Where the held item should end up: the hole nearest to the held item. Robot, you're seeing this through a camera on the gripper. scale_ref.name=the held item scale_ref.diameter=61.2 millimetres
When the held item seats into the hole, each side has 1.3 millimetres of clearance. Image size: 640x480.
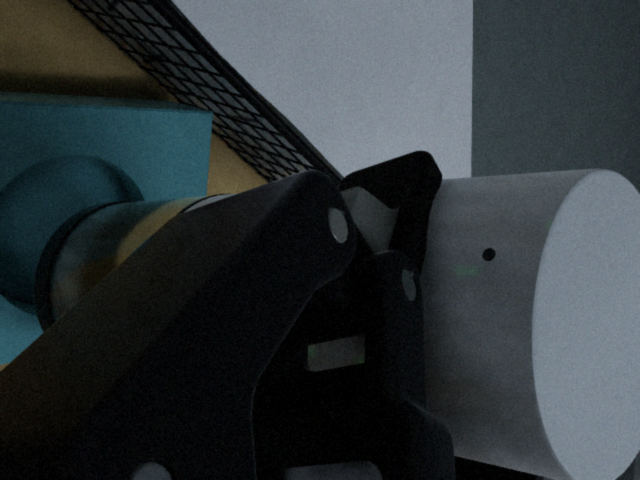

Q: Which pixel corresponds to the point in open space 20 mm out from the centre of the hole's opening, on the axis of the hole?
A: (94,252)

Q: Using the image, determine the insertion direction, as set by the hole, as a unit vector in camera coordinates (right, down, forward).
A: [-0.64, -0.26, 0.72]

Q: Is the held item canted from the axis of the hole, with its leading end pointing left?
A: yes

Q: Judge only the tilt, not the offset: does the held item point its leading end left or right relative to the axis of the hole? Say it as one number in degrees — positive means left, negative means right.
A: 6

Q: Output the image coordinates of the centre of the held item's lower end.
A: (116,287)

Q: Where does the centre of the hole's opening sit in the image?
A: (72,238)

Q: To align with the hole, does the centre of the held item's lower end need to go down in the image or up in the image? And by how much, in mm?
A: up, 13 mm

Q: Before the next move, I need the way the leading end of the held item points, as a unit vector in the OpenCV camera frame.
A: [-0.70, 0.01, 0.71]

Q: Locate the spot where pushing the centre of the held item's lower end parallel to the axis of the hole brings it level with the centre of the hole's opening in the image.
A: (87,266)

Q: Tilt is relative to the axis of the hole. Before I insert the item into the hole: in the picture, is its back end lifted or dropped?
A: Lifted

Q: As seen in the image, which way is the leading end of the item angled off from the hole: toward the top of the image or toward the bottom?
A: bottom

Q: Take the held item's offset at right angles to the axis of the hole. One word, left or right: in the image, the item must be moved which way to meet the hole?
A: left

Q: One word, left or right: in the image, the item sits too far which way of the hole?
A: right

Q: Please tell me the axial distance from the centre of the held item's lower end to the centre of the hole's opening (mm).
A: 26 mm

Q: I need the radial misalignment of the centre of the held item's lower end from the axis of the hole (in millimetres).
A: 13 mm
